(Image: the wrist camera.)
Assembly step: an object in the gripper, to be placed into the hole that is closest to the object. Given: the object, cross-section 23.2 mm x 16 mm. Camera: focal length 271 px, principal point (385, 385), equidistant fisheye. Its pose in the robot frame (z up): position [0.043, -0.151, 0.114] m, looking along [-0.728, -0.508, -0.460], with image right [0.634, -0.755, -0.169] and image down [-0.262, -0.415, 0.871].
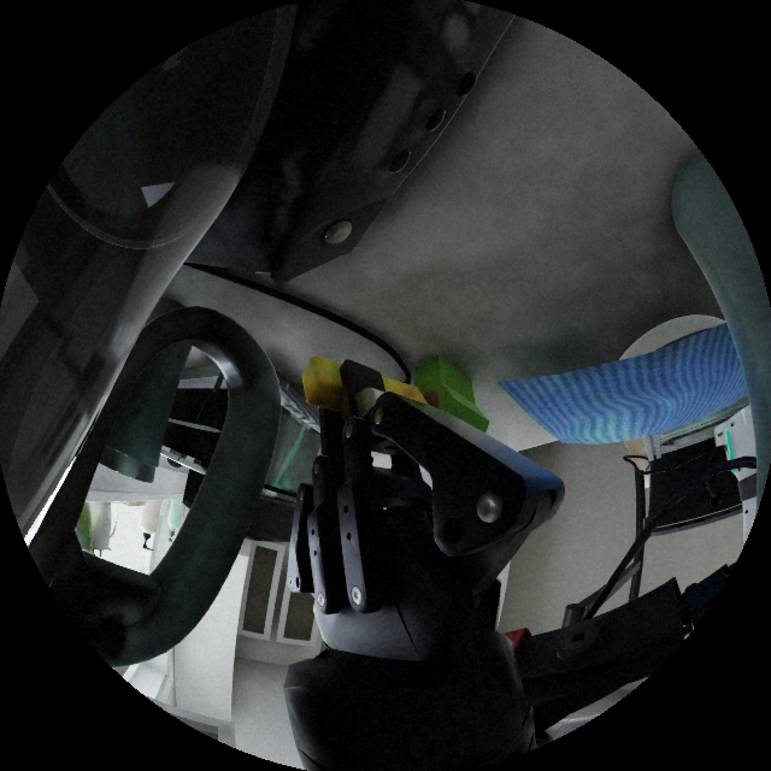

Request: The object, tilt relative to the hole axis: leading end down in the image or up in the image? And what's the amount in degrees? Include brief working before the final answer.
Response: Leading end at (418, 407)
50 mm back along its center line: (350, 389)
If it were straight, that would be at (353, 372)
The difference has a component of 16.5 px down in the image
At about 1.9 px/mm, that's 16.5 / 1.9 = 8.7 mm
Its rear end leans asin(8.7 / 50) = 10° that way, so its leading end points up in the image
Answer: 10° up

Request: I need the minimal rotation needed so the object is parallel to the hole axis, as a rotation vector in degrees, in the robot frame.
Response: [-12, 0, 0]

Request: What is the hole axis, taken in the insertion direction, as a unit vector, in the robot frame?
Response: [0.00, -1.00, 0.00]

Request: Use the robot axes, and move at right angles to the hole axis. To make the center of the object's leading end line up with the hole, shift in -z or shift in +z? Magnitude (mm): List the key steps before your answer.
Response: Move down in the image ≈ 0.1 mm, along [-0.52, 0.00, 0.85]
Move away from the camera ≈ 1.5 mm, along [-0.85, 0.00, -0.52]
z: 0.1 × 0.85 + 1.5 × -0.52 = -0.7 mm
Answer: 0.7 mm -z

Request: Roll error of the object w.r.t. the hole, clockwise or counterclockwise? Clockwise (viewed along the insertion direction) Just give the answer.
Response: counterclockwise

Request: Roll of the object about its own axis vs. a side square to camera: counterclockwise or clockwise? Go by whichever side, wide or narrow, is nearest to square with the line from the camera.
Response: clockwise

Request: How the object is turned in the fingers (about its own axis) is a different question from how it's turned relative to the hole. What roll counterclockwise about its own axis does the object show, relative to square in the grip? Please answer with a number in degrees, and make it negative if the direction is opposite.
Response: +8

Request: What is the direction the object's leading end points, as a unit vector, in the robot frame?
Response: [0.01, -0.98, -0.20]

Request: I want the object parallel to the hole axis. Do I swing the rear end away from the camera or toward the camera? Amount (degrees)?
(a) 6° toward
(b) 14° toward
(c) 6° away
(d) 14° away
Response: c
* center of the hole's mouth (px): (427, 411)
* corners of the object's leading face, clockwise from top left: (418, 386), (433, 411), (418, 427), (405, 403)
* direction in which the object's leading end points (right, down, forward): [0.78, 0.23, 0.59]
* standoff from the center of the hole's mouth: 9.3 mm
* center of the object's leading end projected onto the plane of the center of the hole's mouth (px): (428, 412)
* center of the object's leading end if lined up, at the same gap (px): (417, 406)
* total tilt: 12°
